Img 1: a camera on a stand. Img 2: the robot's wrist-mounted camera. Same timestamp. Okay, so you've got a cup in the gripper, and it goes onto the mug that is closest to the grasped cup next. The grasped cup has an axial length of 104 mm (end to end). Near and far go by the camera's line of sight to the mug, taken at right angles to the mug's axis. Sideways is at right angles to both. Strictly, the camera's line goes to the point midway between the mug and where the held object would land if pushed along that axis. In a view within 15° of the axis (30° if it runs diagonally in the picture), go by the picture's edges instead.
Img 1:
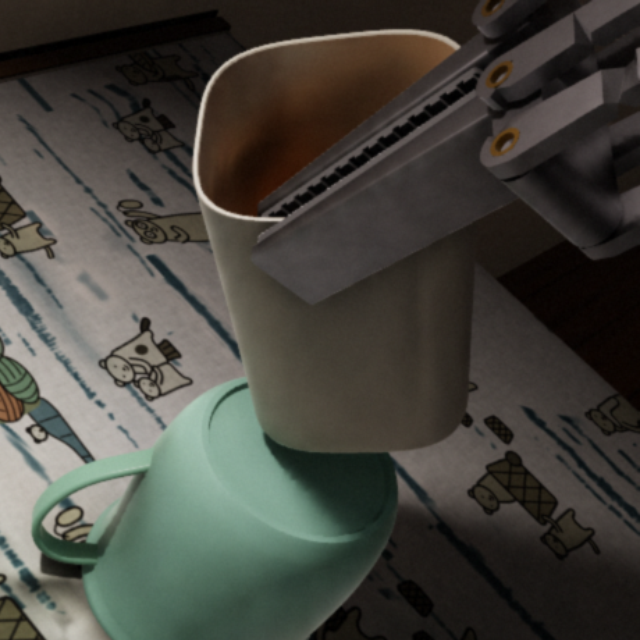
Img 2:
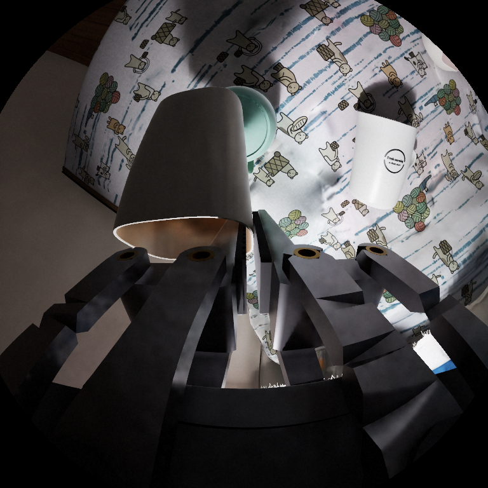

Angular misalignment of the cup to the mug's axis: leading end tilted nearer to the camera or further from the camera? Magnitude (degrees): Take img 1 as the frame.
21 deg further
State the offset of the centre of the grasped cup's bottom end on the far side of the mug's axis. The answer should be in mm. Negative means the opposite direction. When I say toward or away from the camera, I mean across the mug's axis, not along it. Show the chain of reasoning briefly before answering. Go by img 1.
Leading end at (358, 369), mug at (300, 454)
Gap along the axis ≈ 22.1 mm
Pushed straight on, it lands at (327, 410)
Its miss has a component of 51.0 px further from the camera
Scale that way ≈ 2.09 px/mm
Offset = 51.0 / 2.09 = 24.4 mm
Final answer: 24.4
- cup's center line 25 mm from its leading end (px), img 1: (353, 320)
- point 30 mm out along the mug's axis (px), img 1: (344, 398)
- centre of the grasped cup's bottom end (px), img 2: (202, 121)
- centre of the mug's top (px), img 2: (234, 127)
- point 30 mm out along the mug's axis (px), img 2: (228, 131)
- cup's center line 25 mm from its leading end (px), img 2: (198, 141)
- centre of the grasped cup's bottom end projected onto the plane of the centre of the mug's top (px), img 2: (209, 119)
